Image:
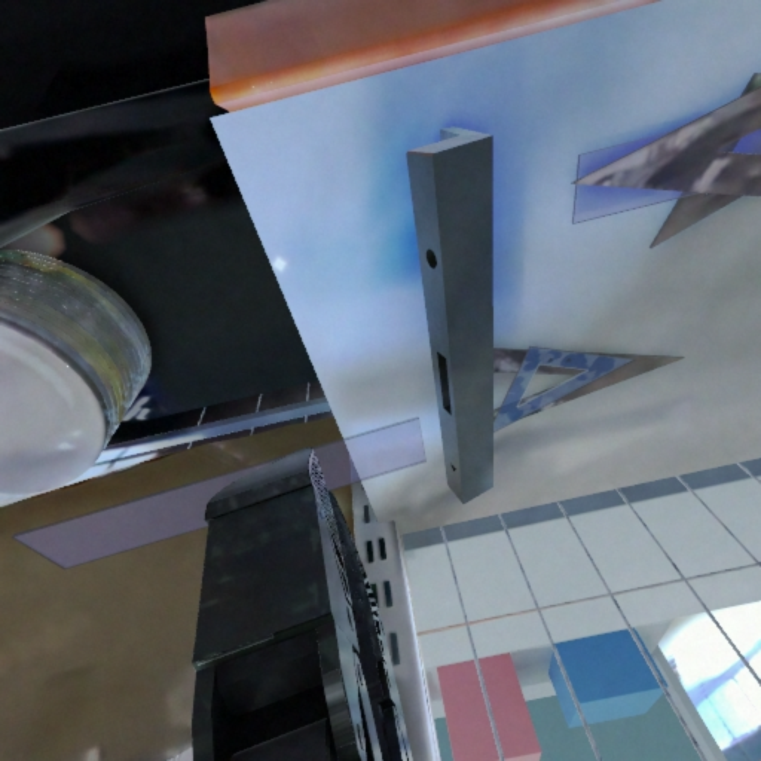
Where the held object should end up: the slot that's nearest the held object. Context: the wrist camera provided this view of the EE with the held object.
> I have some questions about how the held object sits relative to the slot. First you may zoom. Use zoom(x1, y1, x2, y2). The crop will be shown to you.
zoom(270, 300, 540, 570)
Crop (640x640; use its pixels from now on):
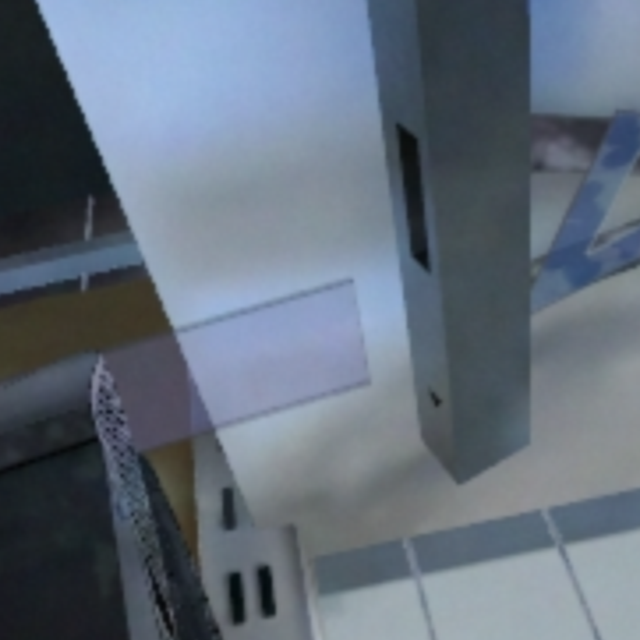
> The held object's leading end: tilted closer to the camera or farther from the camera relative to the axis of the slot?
Closer
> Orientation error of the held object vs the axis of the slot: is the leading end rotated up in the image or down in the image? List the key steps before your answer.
Leading end at (361, 333)
30 mm back along its center line: (198, 382)
If it were straight, that would be at (209, 412)
The difference has a component of 31.1 px up in the image
At about 5.9 px/mm, that's 31.1 / 5.9 = 5.3 mm
Its rear end leans asin(5.3 / 30) = 10° that way, so its leading end points down in the image
Answer: Down
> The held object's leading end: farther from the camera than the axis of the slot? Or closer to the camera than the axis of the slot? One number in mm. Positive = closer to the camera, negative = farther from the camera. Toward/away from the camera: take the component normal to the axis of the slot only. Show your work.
Leading end at (361, 333), slot at (414, 201)
Gap along the axis ≈ 21.4 mm
Pushed straight in, it lands at (461, 282)
Its miss has a component of 4.8 px closer to the camera
Scale that way ≈ 2.11 px/mm
Offset = 4.8 / 2.11 = 2.3 mm
Answer: 2.3
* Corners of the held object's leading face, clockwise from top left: (351, 276), (353, 282), (371, 385), (368, 379)
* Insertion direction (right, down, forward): [0.88, -0.40, 0.24]
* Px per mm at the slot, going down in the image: 5.3
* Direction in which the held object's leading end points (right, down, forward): [0.96, -0.27, 0.05]
